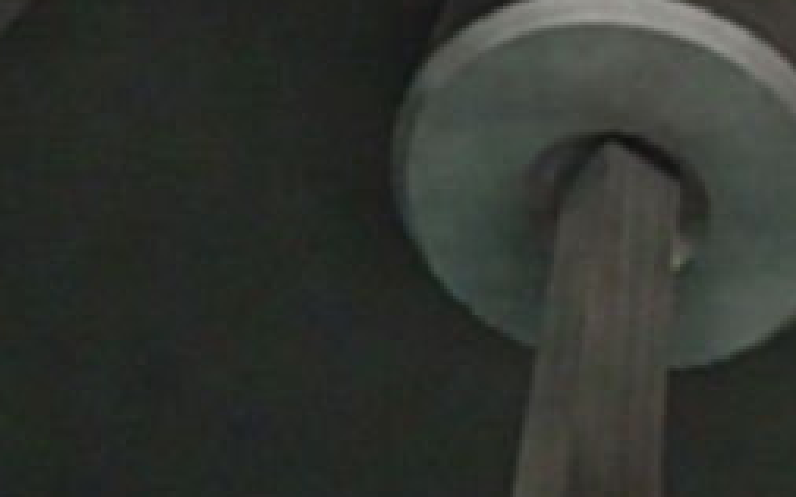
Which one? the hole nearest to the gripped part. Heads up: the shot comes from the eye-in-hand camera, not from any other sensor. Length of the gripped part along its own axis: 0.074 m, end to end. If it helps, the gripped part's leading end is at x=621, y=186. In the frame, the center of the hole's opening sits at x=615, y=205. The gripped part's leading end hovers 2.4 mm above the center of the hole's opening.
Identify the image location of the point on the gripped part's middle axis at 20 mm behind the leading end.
x=603, y=337

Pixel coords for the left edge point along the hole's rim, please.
x=529, y=185

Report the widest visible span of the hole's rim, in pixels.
177

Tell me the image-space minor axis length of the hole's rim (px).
139

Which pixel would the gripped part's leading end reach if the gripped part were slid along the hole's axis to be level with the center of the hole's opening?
x=625, y=170

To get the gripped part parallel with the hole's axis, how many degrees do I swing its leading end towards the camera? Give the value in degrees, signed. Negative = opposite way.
2

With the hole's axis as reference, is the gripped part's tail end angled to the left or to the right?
Right

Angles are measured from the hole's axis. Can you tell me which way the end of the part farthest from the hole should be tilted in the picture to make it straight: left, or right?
Left

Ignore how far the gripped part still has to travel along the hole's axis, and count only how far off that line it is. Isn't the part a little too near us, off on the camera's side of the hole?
Yes

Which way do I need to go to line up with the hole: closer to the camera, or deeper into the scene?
Deeper into the scene.
